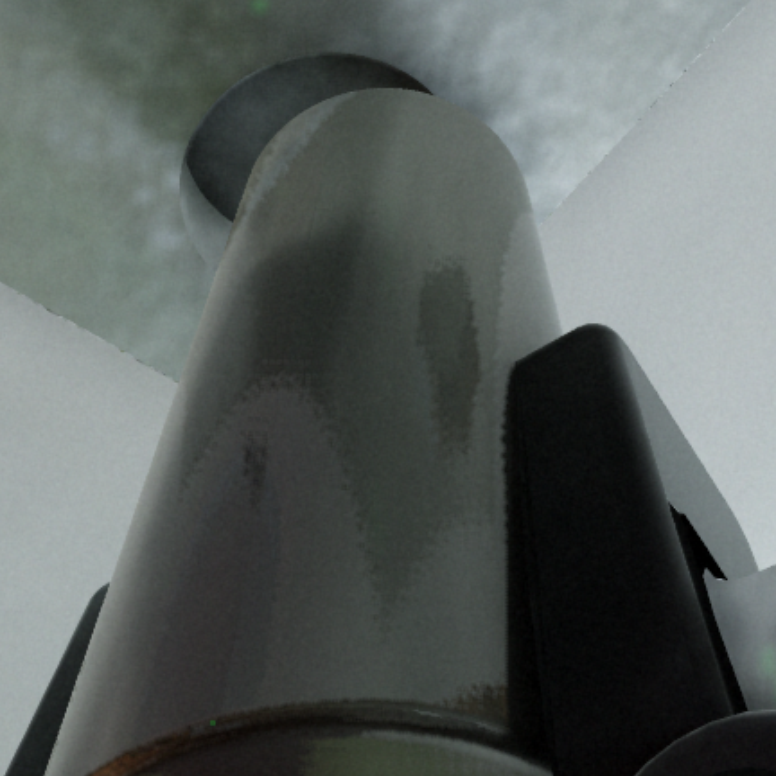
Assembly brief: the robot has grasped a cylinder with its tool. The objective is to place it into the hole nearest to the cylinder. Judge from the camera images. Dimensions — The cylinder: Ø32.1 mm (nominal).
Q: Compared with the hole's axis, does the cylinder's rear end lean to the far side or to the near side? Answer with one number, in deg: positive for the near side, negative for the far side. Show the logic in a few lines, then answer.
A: If it were straight, the cylinder would be seen about 29° from end-on
It's seen about 25° from end-on
Its rear end leans 29 - 25 = 4° to the near side, so its leading end points to the far side
Answer: 4
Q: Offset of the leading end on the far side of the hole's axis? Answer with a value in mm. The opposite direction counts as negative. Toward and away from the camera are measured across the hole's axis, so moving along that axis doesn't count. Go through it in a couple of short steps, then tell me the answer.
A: Leading end at (387, 223), hole at (326, 189)
Gap along the axis ≈ 7.5 mm
Pushed straight in, it lands at (377, 194)
Its miss has a component of 18.0 px to the far side
Scale that way ≈ 7.64 px/mm
Offset = 18.0 / 7.64 = 2.4 mm
Answer: 2.4
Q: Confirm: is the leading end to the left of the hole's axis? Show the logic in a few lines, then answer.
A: Leading end at (387, 223), hole at (326, 189)
Gap along the axis ≈ 7.5 mm
Pushed straight in, it lands at (377, 194)
Its miss has a component of 48.3 px right
Scale that way ≈ 8.58 px/mm
Offset = 48.3 / 8.58 = 5.6 mm
Answer: No
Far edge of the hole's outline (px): (360, 306)
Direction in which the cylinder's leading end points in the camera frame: [0.01, -0.40, 0.91]
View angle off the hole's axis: 27°
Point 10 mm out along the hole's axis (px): (335, 229)
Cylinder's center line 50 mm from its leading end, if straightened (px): (490, 541)
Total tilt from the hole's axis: 10°
